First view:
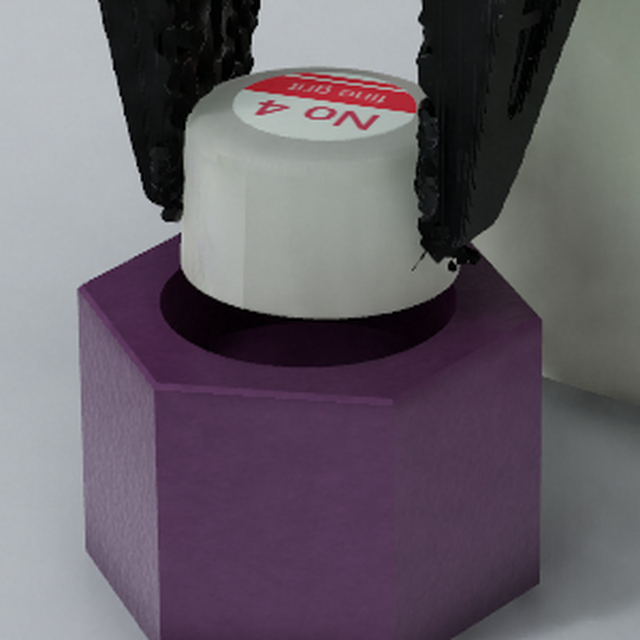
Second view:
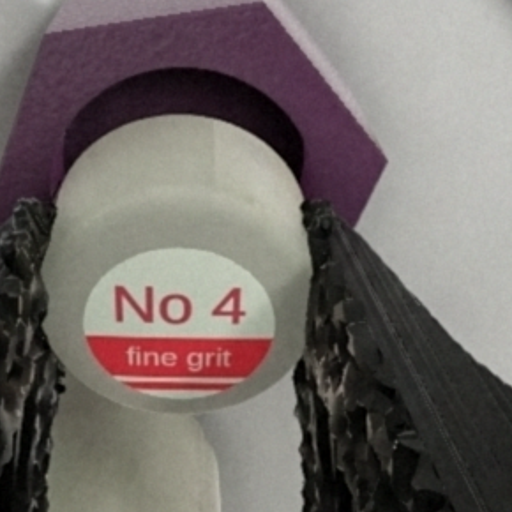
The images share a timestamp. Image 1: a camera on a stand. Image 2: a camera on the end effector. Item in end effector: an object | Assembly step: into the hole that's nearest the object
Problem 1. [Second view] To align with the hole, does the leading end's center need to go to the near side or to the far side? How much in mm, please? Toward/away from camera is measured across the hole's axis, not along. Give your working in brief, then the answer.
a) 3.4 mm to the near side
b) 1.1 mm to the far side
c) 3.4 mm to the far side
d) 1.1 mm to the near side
The second view: leading end at x=180, y=228, hole at x=182, y=194
The first view: leading end at x=320, y=265, hole at x=308, y=299
Let g be the gap along the axis, d the offset away from the second view's camera, and s the offset to the right in the second view
s ≈ -0.1 mm
In the second view it looks 4.2 mm out along the axis: 0.43 g + 0.9 d = 4.2
In the first view it looks 3.7 mm out along the axis: 0.89 g + 0.42 d + 0.16 s = 3.7
Solving: g = 2.5 mm, d = 3.4 mm
=> a

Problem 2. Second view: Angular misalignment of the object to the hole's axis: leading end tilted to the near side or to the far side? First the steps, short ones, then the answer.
If it were straight, the object would be seen about 27° from end-on
It's seen about 31° from end-on
Its rear end leans 31 - 27 = 4° to the far side, so its leading end points to the near side
=> near side

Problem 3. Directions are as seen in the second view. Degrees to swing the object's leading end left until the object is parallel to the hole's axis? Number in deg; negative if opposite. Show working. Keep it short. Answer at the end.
Leading end at x=180, y=228
10 mm back along its center line: x=178, y=275
If it were straight, that would be at x=179, y=270
The difference has a component of 0.2 px left
At about 9.07 px/mm, that's 0.2 / 9.07 = 0.0 mm
Its rear end leans asin(0.0 / 10) = 0° that way
=> 0
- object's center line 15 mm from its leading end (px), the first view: x=322, y=136
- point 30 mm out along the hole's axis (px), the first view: x=305, y=46
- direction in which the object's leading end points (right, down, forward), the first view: [-0.03, 0.92, 0.40]
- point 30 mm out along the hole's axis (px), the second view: x=178, y=332
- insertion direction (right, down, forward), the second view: [-0.02, -0.28, 0.96]
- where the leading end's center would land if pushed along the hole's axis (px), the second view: x=180, y=219
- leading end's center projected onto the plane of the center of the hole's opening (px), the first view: x=320, y=286
